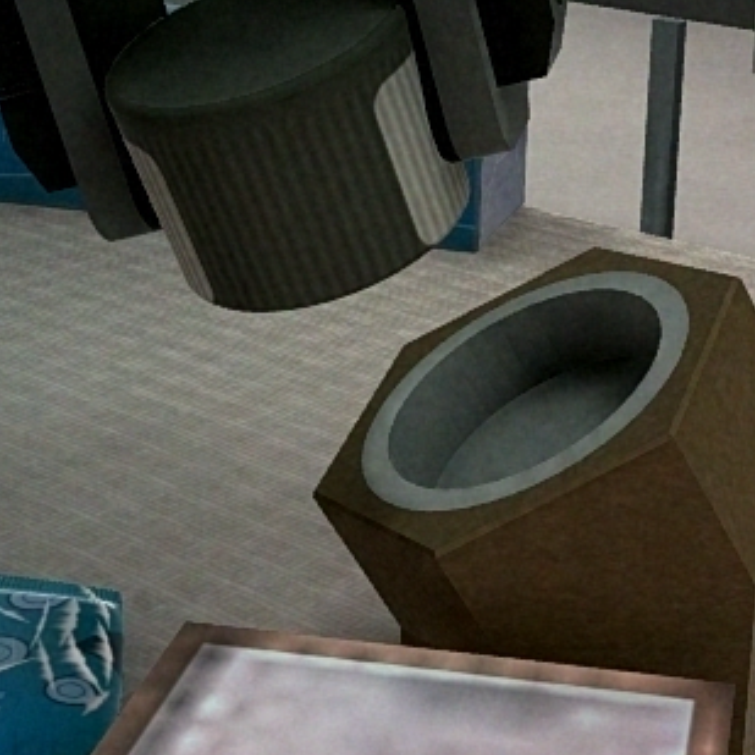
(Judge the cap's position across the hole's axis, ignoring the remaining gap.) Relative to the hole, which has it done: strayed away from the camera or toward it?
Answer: toward
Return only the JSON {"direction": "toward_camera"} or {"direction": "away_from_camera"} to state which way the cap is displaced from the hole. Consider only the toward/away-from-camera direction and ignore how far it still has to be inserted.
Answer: {"direction": "toward_camera"}
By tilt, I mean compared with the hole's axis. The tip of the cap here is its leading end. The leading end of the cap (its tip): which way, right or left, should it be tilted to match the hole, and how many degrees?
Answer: Right, 10°
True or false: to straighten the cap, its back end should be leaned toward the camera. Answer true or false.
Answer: false
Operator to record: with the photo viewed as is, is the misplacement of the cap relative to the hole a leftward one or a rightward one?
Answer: Leftward
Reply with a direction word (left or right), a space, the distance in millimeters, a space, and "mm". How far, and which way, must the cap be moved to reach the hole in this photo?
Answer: right 9 mm
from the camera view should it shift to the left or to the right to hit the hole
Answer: to the right
